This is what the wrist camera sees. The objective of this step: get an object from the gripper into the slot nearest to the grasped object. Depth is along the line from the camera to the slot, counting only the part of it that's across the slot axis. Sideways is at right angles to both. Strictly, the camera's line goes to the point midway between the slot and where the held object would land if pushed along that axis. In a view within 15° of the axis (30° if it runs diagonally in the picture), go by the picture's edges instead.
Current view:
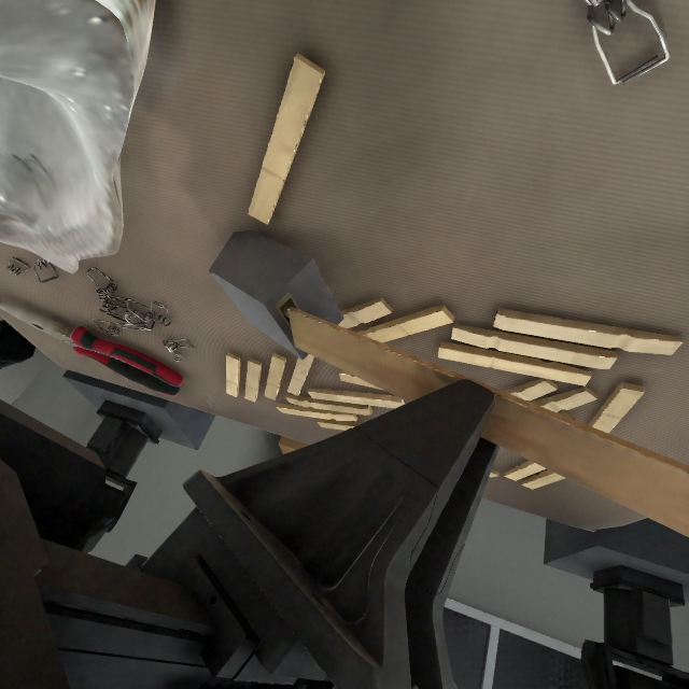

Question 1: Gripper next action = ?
Swing the object's rear end 6° toward the bottom of the picture, pivoting on its leading end. Roll it 21° anticlockwise, as seen from its rear end. Move the object 3.0 mm toward the top of the picture and 2.9 mm away from the viewer. Then guide it straight in.
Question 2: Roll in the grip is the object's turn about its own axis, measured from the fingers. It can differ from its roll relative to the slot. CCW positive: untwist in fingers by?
+22°
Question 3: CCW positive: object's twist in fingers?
-22°
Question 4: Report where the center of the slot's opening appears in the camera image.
(296, 321)
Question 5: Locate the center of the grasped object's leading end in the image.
(293, 327)
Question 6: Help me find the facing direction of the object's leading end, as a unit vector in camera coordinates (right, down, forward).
[-0.73, -0.31, 0.61]
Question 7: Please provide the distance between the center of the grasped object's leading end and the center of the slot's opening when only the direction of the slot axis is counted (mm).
3.5
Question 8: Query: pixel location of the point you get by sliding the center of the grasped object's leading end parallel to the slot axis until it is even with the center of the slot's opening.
(288, 324)
